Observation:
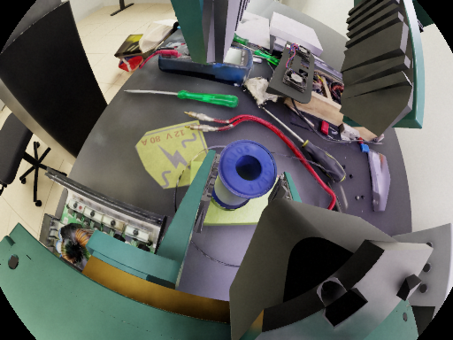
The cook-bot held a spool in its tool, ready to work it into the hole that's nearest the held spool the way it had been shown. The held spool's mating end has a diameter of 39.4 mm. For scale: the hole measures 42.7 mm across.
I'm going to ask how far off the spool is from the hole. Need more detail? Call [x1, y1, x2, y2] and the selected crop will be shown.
[170, 150, 270, 250]
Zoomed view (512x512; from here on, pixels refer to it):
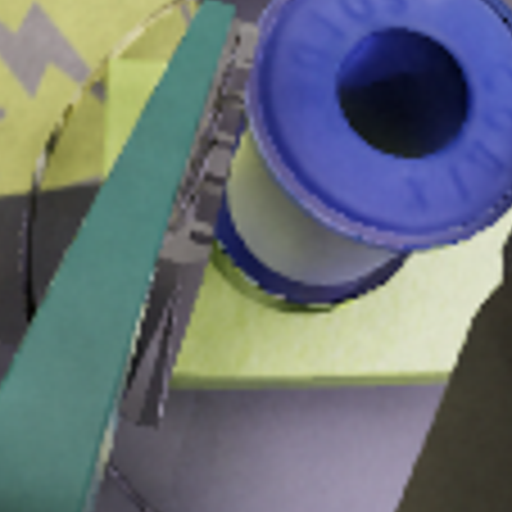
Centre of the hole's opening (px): [302, 209]
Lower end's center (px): [316, 195]
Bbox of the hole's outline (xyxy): [195, 110, 403, 314]
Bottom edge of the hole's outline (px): [302, 315]
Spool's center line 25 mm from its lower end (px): [351, 156]
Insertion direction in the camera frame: [-0.19, 0.35, 0.91]

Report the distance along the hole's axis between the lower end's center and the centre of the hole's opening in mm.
Can't tell exactly from this far: about 13 to 32 mm. A closer look would settle it.
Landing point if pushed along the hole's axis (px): [293, 222]

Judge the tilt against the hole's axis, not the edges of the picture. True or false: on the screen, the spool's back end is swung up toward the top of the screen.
False

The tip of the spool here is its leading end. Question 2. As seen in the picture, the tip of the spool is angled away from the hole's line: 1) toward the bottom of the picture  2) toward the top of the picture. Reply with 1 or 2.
2

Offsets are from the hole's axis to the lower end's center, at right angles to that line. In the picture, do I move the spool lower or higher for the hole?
Move it higher in the picture.

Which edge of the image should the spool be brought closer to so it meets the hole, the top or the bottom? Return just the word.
top
